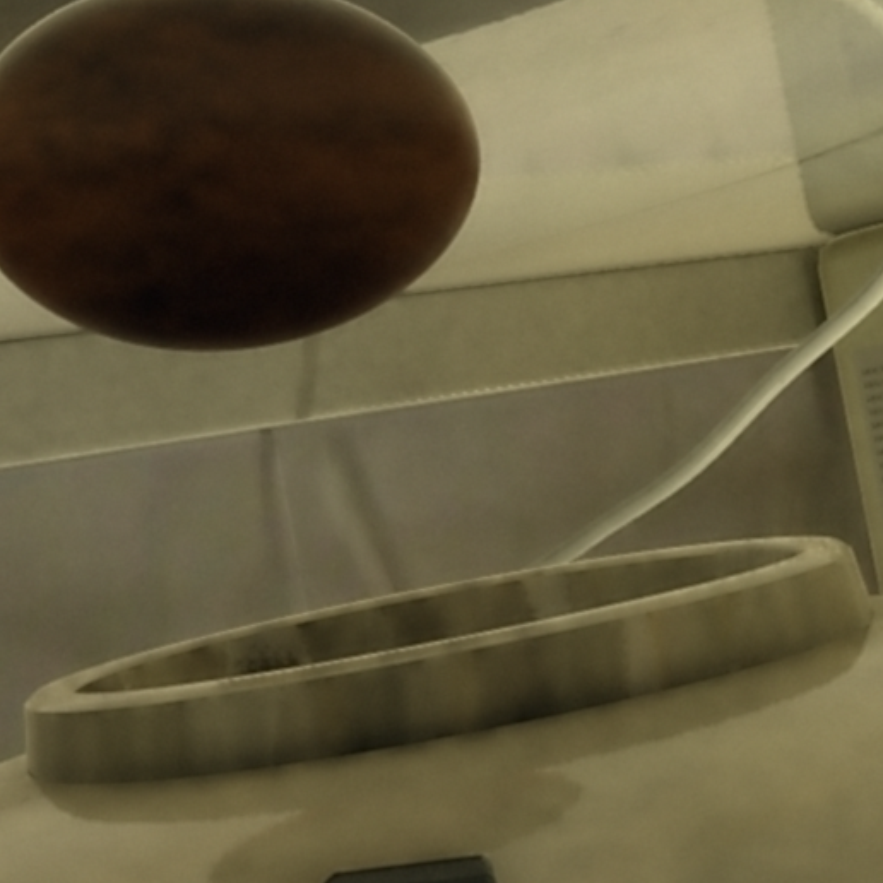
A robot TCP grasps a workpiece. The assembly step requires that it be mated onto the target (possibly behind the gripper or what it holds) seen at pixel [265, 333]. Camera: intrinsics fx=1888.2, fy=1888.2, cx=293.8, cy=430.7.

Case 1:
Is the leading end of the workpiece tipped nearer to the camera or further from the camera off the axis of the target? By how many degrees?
0.2 degrees nearer

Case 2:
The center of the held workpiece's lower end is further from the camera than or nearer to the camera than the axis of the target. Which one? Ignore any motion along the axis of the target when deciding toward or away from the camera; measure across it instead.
Nearer

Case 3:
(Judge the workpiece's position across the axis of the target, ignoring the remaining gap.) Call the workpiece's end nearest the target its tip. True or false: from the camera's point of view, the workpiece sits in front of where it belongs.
True

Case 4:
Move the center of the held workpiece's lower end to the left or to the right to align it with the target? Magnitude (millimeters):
12.9 mm left

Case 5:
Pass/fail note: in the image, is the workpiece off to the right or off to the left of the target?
Off to the right
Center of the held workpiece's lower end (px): (435, 608)
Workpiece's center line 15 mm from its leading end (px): (463, 748)
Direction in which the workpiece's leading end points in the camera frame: [-0.19, -0.98, 0.04]
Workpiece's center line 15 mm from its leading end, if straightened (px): (461, 749)
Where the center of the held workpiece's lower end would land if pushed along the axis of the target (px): (378, 300)
